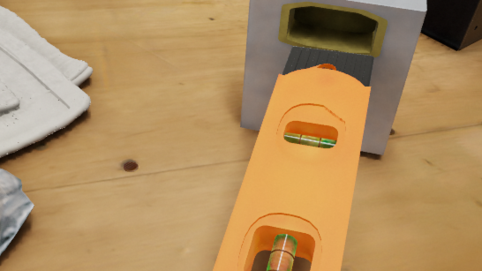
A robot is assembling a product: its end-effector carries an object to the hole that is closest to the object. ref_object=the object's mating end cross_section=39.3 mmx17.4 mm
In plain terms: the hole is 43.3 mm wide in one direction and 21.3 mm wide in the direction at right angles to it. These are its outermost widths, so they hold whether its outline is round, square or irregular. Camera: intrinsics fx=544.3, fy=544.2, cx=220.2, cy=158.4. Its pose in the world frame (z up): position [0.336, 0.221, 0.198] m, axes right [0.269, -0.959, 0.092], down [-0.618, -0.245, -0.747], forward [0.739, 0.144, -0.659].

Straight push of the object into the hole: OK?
Not yet. Swing the object's tail end 9° to the near side, pivoting on its leading end. Roll it 3° clockwise, as seen from its tail end. Shift the object 3.7 mm left and 7.2 mm to the near side. Then guide it straight in.

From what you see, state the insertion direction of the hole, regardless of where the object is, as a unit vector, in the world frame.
[1.00, 0.00, 0.00]

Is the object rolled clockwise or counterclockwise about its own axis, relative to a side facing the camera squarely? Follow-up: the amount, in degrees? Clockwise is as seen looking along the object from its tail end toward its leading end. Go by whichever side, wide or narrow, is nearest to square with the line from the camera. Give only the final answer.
counterclockwise, 6°

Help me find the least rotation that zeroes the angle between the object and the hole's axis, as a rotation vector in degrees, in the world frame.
[0, 9, 0]

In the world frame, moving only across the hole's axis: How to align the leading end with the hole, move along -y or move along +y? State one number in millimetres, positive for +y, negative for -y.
3.7

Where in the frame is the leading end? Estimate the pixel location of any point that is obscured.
(332, 56)

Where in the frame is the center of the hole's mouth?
(331, 29)

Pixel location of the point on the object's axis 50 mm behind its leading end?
(314, 128)

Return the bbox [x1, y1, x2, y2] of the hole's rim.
[286, 6, 378, 52]

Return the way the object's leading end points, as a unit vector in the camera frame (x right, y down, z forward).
[0.28, -0.73, 0.62]

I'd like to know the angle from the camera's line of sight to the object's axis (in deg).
38°

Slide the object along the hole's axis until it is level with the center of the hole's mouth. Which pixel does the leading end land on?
(335, 44)

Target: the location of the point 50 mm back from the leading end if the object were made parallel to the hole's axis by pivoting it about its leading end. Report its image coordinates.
(318, 114)

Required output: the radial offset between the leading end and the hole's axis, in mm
8.1 mm
